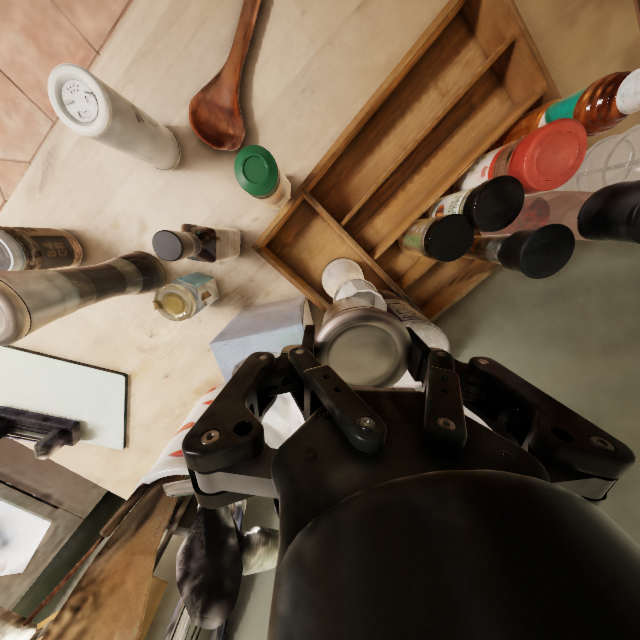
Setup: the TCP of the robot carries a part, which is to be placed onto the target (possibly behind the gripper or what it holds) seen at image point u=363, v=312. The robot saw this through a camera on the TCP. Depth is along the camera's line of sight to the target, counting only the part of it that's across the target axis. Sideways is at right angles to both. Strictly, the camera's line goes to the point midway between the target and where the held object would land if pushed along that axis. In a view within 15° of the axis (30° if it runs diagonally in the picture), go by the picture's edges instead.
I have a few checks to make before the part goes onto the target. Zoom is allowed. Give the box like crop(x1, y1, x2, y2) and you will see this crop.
crop(290, 250, 400, 360)
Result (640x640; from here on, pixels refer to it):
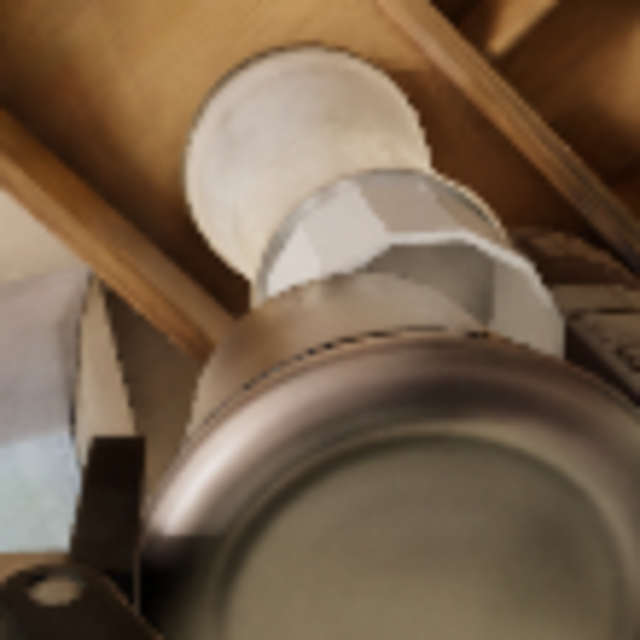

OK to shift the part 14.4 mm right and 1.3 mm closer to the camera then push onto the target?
Yes. It's already straight, so go ahead.
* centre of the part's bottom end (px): [350, 424]
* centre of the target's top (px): [427, 365]
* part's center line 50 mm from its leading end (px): [406, 580]
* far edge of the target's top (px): [482, 477]
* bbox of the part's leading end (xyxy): [192, 271, 509, 564]
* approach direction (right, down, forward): [-0.02, -0.36, 0.93]
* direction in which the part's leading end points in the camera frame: [0.00, -0.35, 0.94]
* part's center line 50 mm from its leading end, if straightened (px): [415, 581]
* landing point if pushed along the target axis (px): [347, 414]
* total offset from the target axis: 14.5 mm
